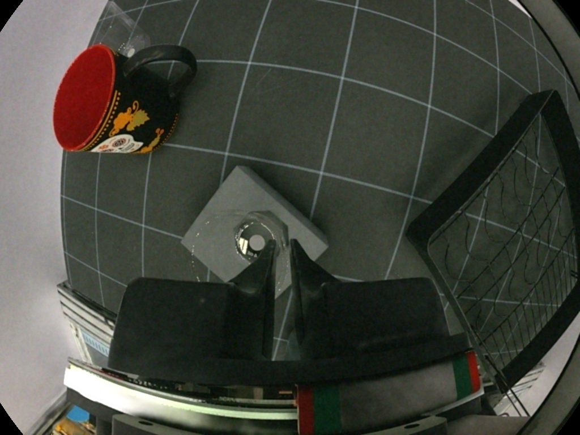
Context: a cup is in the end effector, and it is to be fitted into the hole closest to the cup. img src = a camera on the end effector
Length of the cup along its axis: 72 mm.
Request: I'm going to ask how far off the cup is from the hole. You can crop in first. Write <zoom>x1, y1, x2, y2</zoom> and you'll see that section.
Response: <zoom>210, 200, 330, 320</zoom>
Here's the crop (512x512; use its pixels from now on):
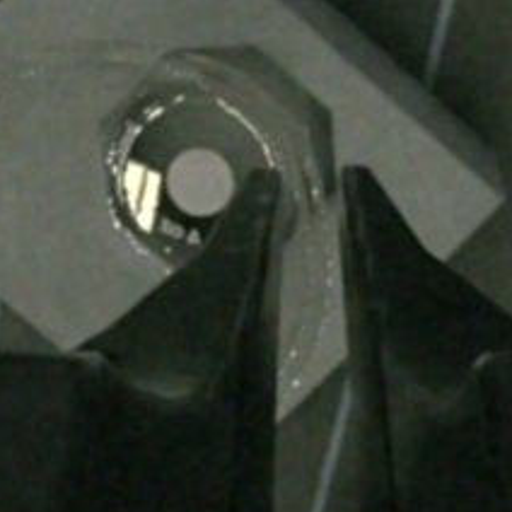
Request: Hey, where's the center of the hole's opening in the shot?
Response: (216, 164)
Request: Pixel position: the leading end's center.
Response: (207, 176)
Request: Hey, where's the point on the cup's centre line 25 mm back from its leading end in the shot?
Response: (180, 200)
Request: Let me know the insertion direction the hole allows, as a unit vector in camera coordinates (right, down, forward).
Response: [0.08, -0.19, 0.98]
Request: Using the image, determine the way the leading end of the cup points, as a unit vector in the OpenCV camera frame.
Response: [0.07, -0.07, 0.99]
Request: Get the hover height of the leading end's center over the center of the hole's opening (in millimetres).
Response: 5.9
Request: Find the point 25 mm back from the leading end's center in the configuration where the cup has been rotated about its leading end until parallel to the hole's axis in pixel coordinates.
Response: (179, 215)
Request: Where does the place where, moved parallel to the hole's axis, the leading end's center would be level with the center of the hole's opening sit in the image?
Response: (212, 169)
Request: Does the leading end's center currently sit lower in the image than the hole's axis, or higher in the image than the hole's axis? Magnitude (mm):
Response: 1.1 mm lower
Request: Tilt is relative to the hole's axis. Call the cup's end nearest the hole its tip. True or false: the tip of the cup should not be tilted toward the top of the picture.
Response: False
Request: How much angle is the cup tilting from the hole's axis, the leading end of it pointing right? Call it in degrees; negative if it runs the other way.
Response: -1
